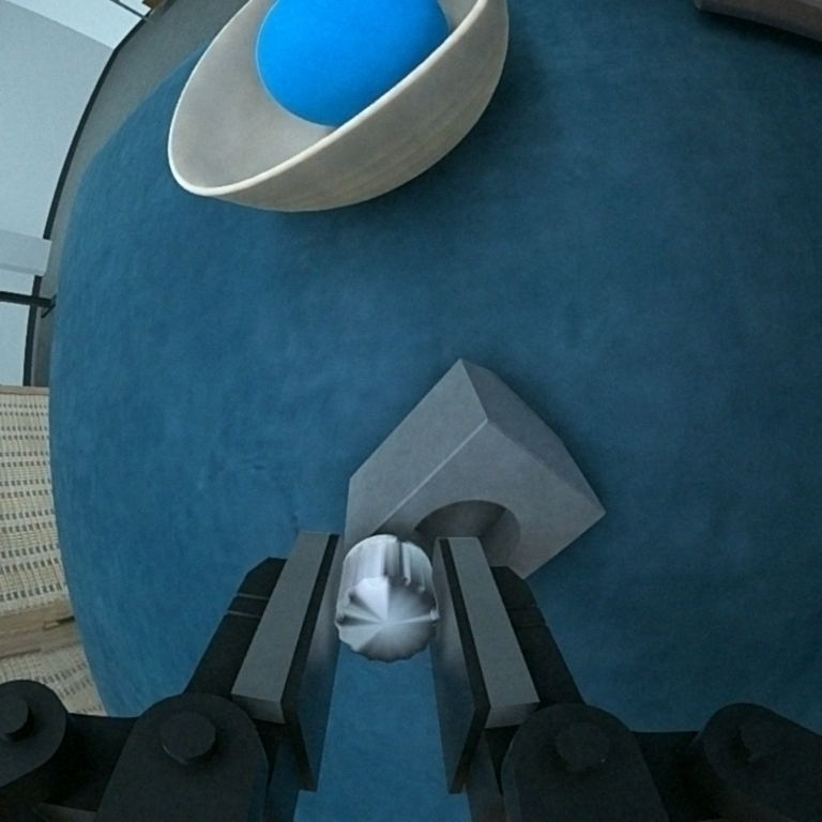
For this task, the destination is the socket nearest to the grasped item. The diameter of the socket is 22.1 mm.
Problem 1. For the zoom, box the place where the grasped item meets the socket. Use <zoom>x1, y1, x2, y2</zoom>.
<zoom>170, 380, 550, 760</zoom>
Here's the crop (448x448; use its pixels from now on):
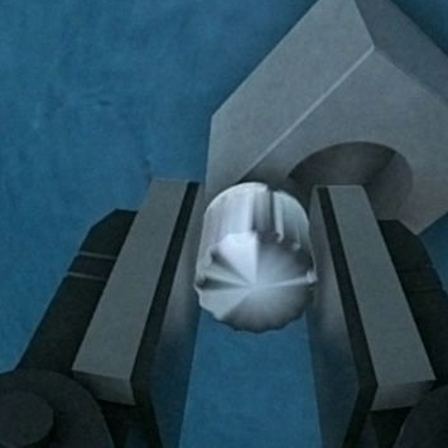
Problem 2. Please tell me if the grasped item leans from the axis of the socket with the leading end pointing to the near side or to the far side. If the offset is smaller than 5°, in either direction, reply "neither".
Far side
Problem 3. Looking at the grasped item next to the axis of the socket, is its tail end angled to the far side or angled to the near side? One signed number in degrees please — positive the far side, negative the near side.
-28
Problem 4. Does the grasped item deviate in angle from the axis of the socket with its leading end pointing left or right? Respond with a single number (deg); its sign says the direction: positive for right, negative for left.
-3
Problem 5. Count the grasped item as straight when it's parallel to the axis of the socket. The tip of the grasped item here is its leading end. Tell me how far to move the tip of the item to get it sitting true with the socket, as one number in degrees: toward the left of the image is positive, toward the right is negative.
-3°
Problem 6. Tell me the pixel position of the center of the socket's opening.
[348, 192]
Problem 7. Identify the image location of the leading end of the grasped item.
[255, 232]
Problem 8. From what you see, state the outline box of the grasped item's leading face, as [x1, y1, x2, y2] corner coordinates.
[202, 182, 309, 278]
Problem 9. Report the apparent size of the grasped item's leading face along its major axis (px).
107 px
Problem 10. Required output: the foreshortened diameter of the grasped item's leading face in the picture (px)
96 px
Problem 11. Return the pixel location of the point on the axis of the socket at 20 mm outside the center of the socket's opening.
[370, 293]
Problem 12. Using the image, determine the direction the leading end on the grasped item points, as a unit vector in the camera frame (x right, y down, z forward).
[-0.06, 0.00, 1.00]
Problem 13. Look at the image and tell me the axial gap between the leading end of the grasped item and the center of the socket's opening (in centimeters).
0.56 cm
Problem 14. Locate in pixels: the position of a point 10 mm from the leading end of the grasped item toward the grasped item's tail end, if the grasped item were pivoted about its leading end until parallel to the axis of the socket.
[256, 284]
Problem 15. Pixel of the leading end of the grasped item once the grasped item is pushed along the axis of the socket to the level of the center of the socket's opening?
[254, 207]
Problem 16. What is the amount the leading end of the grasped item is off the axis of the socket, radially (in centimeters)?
1.56 cm
